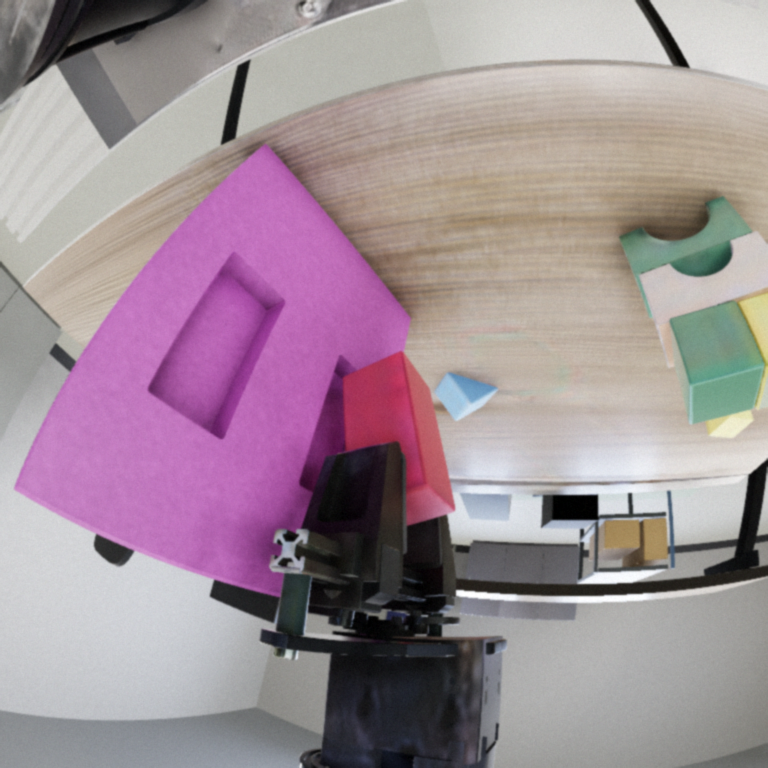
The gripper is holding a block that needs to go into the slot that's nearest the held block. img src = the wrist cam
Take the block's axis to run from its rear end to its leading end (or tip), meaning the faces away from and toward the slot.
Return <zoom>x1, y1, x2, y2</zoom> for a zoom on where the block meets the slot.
<zoom>200, 260, 550, 610</zoom>
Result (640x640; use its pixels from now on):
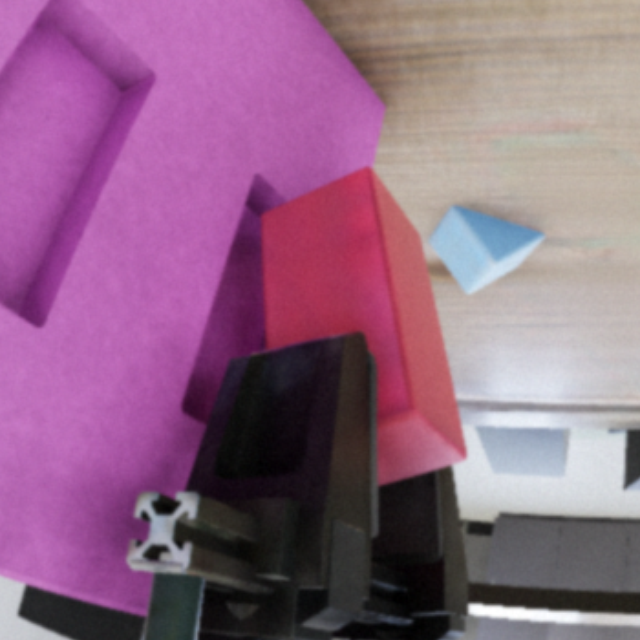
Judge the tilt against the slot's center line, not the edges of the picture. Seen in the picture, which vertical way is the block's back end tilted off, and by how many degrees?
Up, 14°
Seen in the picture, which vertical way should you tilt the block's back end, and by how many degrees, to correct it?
Down, 14°
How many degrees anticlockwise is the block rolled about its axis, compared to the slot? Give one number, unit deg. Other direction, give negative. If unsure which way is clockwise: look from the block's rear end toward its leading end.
1
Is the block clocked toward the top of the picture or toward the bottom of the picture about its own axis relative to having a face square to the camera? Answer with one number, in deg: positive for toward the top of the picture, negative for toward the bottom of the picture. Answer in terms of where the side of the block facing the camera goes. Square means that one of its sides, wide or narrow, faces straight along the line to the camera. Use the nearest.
34
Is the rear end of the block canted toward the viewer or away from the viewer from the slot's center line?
Away
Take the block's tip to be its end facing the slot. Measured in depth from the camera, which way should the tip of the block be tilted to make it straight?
Away from the camera
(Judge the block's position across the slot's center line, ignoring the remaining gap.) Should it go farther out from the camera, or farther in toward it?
Farther out from the camera, 1.7 mm.
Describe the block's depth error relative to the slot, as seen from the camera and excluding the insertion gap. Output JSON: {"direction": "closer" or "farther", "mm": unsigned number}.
{"direction": "closer", "mm": 1.7}
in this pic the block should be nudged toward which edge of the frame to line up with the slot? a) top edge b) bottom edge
a
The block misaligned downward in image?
Yes
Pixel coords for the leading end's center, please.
(298, 351)
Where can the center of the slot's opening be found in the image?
(261, 311)
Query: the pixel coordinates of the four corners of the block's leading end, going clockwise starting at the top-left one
(258, 212), (319, 275), (342, 497), (268, 459)
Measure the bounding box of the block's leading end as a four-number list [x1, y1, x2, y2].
[258, 212, 342, 497]
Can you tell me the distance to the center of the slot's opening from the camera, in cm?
16.1 cm
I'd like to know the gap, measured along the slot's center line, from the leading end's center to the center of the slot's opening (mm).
11.1 mm
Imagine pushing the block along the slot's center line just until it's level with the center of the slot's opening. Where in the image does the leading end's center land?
(260, 353)
